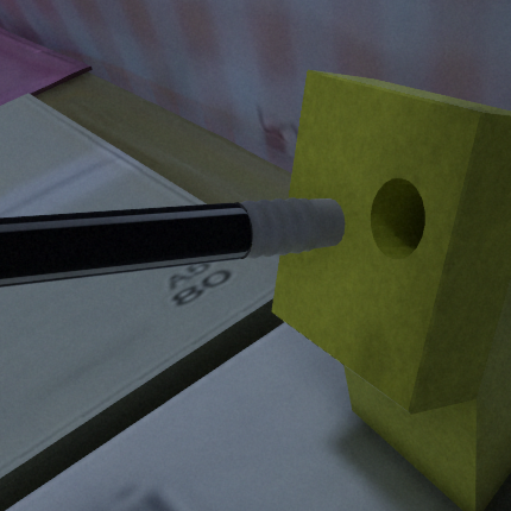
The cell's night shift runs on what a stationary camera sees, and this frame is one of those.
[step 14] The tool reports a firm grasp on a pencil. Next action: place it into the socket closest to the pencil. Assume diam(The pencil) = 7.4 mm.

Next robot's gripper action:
Swing the pencil's tail end 4° up in the image, pivoting on its leading end. Then slide it straight in.
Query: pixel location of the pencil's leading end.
(334, 222)
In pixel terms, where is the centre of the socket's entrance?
(396, 219)
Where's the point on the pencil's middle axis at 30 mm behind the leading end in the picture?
(126, 241)
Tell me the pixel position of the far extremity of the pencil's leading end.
(320, 222)
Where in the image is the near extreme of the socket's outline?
(425, 218)
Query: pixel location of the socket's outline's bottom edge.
(396, 259)
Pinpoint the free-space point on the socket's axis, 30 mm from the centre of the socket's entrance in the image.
(218, 220)
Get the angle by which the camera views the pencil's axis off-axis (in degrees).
54°
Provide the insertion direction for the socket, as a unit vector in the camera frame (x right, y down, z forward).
[0.80, -0.10, 0.59]
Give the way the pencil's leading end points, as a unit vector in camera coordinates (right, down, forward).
[0.81, -0.16, 0.56]
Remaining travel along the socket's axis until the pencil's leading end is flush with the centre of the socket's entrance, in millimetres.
11.9 mm
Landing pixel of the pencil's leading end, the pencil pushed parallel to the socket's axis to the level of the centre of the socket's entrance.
(397, 221)
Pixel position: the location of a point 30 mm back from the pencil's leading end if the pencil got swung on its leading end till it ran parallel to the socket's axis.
(126, 224)
